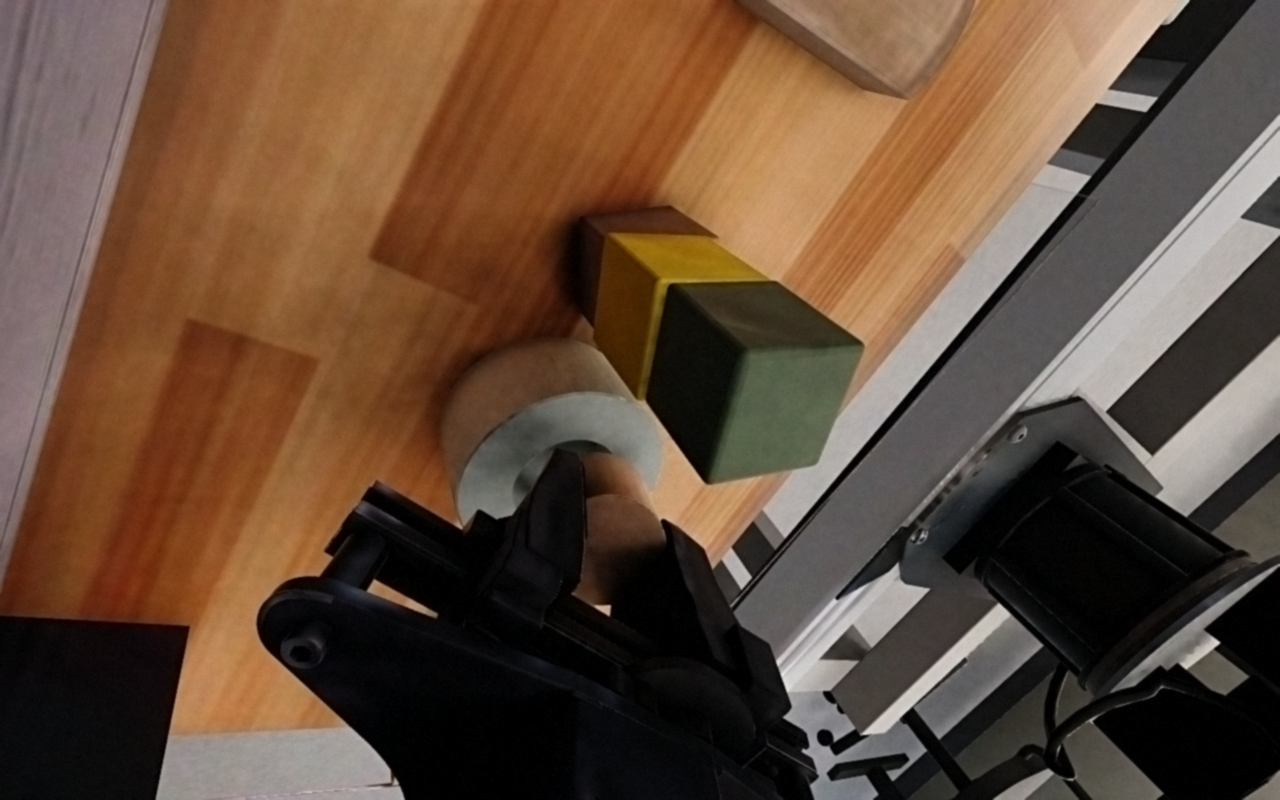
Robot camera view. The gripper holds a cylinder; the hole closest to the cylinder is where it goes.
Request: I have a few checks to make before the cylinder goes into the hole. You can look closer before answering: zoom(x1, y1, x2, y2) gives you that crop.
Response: zoom(440, 350, 670, 580)
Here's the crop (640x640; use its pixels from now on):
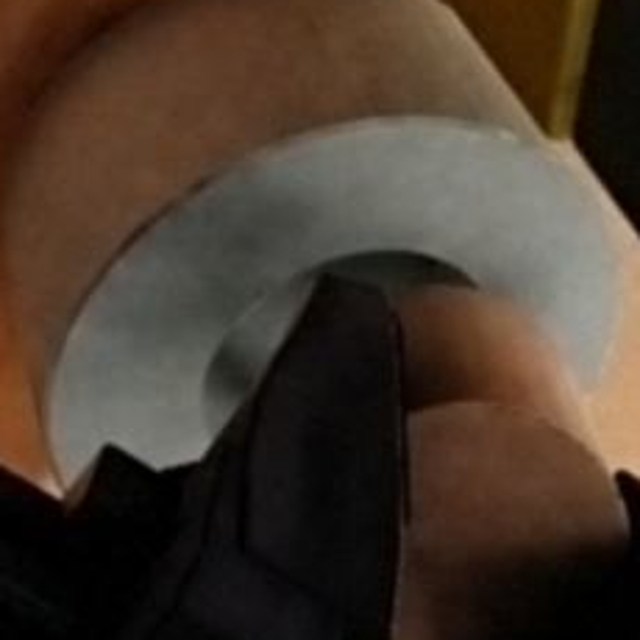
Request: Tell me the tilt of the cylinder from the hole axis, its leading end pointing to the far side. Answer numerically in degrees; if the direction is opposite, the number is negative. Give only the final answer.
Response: 24
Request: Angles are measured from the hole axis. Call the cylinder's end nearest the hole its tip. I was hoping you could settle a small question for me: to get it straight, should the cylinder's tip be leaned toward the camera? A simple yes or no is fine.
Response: Yes
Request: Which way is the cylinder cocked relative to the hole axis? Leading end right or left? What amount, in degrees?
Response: Right, 8°
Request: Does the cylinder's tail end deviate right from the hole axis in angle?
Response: No
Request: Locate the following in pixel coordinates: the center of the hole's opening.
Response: (353, 372)
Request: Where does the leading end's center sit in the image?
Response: (435, 419)
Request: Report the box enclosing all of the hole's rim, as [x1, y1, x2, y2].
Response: [202, 250, 495, 484]
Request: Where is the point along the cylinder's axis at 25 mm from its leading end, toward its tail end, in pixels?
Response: (455, 543)
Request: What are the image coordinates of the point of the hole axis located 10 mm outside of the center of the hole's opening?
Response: (384, 439)
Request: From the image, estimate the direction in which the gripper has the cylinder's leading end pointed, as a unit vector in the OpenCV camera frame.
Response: [-0.14, -0.25, 0.96]
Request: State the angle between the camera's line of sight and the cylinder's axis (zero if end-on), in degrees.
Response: 25°
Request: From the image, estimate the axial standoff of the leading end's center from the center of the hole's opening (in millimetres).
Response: 10 mm
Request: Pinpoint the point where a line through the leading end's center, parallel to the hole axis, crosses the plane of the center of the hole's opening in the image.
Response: (403, 356)
